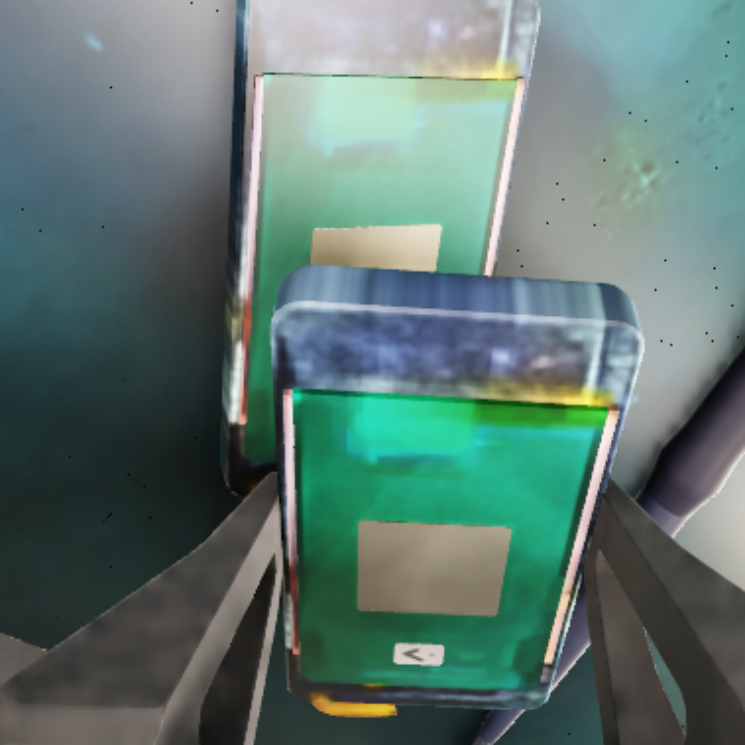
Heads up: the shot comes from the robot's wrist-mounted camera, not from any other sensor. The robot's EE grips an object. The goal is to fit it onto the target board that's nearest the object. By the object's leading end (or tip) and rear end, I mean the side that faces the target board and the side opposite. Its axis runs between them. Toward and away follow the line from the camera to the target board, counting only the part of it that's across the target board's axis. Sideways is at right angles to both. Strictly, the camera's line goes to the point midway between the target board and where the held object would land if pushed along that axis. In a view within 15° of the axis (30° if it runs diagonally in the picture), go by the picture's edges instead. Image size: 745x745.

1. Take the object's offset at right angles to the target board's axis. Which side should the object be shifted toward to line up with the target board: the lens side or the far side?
the lens side
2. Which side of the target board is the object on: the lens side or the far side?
the far side
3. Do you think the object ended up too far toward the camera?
No
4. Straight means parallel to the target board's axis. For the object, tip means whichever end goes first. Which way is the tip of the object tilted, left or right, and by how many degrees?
Right, 24 degrees
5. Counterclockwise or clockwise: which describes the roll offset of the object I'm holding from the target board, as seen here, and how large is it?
Counterclockwise, 5°.
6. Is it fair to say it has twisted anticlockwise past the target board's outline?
Yes
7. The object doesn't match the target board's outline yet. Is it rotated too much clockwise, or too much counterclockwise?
It's rotated too much counterclockwise.
